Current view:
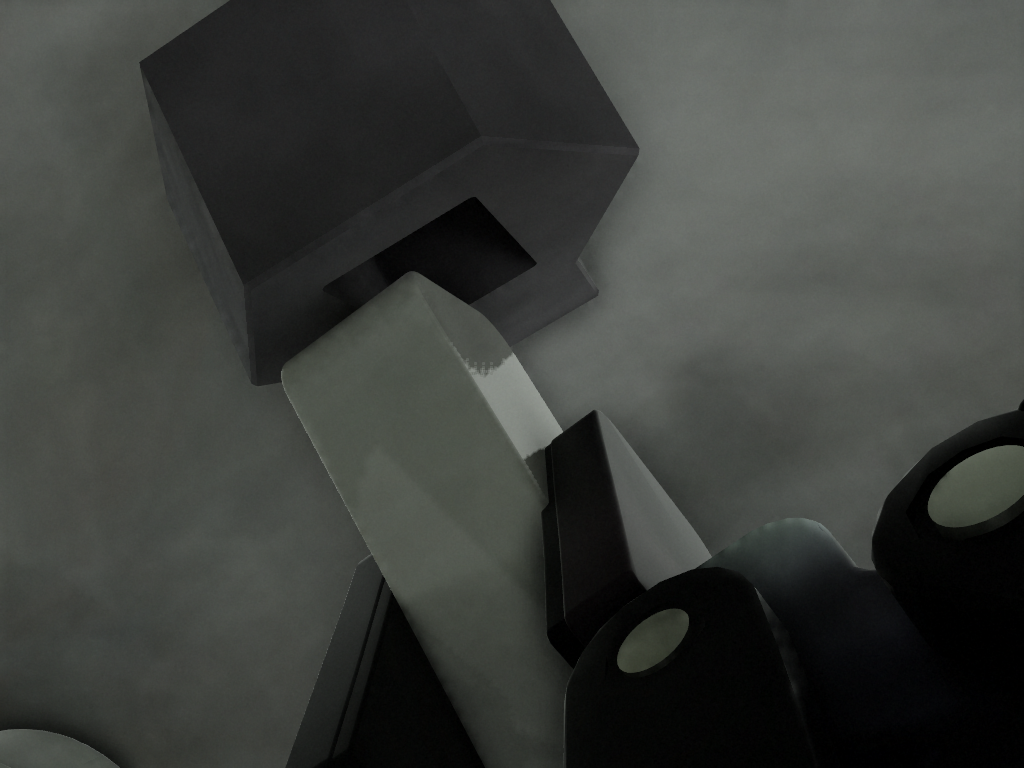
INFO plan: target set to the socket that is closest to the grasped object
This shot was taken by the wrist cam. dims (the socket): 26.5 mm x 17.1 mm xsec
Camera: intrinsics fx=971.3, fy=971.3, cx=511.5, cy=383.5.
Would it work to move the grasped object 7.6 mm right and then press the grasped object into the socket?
Not yet. Tilt the grasped object's back end 3.5° left and 5.6° away from the camera, pivoting on its leading end. Twist it 2.8° clockwise, as seen from its back end. Then make that move, and push it straight in.
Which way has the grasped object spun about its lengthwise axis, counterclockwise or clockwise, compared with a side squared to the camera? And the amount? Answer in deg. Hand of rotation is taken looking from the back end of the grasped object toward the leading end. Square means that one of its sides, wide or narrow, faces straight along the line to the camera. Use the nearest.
Counterclockwise, 15.9°
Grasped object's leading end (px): [389, 334]
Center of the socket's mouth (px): [440, 275]
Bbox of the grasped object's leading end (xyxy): [271, 259, 488, 395]
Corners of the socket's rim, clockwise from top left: [319, 289], [474, 194], [537, 264], [415, 337]
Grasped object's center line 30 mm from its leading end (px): [535, 585]
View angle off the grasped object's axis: 65.4°
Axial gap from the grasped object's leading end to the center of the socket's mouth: 3.4 mm
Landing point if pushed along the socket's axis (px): [375, 307]
